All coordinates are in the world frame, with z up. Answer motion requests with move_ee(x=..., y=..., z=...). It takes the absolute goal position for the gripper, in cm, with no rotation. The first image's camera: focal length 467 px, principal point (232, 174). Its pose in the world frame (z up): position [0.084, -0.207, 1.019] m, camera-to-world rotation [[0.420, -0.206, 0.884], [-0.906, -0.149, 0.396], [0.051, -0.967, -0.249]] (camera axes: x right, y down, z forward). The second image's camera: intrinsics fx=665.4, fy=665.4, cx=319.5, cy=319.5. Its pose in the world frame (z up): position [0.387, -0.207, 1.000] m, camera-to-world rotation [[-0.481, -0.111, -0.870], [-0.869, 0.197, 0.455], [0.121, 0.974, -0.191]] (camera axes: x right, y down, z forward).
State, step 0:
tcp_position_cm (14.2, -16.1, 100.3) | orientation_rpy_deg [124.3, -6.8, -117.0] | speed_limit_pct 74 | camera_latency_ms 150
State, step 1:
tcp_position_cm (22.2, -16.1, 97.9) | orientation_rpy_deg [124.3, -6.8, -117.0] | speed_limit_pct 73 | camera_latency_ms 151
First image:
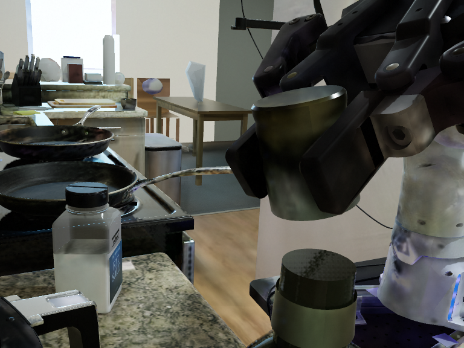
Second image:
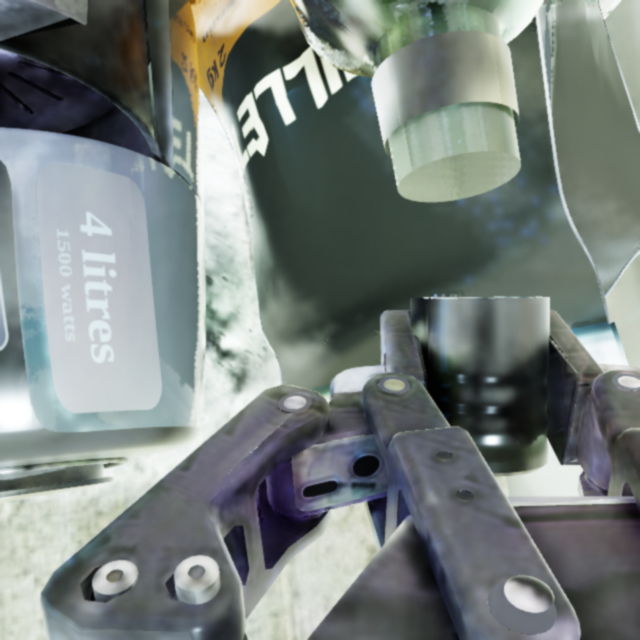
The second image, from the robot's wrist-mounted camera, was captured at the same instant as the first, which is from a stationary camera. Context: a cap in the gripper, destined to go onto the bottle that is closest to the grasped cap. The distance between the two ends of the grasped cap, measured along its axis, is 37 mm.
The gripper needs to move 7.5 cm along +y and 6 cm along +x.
move_ee(x=28.2, y=-8.6, z=97.9)

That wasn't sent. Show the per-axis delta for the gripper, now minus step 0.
(8.0, 0.0, -2.4)
